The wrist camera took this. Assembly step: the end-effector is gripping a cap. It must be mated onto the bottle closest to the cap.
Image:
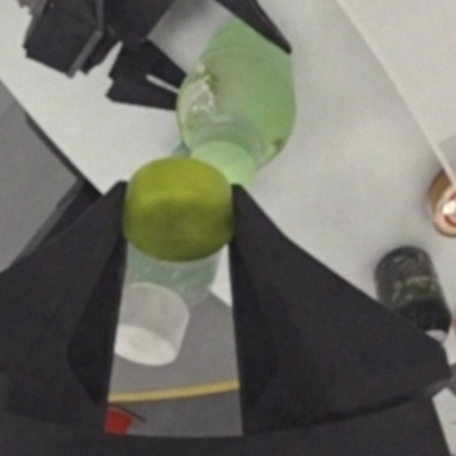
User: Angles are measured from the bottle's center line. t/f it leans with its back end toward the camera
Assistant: false
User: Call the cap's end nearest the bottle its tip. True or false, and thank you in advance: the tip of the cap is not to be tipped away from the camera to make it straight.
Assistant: False
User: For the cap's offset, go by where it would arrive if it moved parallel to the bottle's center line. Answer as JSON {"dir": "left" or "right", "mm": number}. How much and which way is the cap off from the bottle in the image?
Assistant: {"dir": "left", "mm": 10.7}
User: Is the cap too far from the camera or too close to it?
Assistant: Too close to the camera, by 11.3 mm.
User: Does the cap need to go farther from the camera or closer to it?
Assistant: Farther from the camera, by 11.3 mm.
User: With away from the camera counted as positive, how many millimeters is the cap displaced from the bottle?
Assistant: -11.3 mm
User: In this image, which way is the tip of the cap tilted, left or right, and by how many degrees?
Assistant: Left, 12.2 degrees
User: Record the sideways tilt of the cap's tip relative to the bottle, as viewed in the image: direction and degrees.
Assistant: Left, 12.2°
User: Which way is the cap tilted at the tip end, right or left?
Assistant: Left
